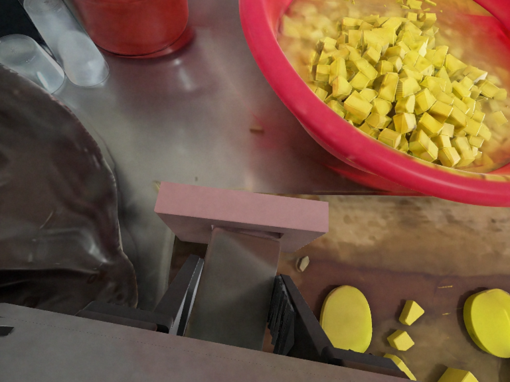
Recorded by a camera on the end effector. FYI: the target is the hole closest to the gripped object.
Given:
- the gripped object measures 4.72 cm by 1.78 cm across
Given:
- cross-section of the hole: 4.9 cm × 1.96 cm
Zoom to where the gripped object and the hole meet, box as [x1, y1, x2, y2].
[130, 172, 340, 382]
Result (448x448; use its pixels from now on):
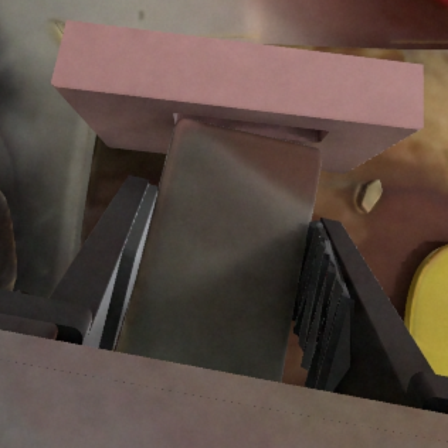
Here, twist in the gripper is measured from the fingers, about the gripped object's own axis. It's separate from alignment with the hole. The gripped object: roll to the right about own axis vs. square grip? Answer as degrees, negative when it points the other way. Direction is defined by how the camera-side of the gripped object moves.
2.5
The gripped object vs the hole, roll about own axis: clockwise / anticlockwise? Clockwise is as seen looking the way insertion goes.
Clockwise
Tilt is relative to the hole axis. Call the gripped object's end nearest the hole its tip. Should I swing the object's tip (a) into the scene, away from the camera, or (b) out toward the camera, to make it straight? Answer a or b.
a
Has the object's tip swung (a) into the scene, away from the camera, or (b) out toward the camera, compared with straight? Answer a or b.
b
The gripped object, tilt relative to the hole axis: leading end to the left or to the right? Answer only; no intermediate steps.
Right
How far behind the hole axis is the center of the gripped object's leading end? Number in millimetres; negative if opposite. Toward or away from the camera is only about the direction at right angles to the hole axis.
-0.5
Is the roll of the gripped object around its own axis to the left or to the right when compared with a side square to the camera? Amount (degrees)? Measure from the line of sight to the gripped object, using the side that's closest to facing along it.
8.6° right
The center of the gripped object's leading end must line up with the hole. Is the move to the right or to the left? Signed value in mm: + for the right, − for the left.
0.2
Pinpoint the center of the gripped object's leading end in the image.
(249, 135)
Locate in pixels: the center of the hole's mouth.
(250, 128)
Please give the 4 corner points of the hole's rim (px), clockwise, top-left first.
(172, 112), (331, 131), (319, 142), (175, 126)
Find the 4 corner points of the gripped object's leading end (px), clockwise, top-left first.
(180, 113), (325, 148), (309, 153), (176, 121)
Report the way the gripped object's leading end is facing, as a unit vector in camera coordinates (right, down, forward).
[0.20, -0.93, 0.31]
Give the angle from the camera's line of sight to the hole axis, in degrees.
77.7
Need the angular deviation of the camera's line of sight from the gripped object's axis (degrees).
81.5
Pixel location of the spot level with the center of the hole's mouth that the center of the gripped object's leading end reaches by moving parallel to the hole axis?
(249, 128)
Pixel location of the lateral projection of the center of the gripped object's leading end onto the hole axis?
(249, 135)
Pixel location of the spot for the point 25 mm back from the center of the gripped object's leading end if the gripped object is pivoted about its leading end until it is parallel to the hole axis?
(240, 216)
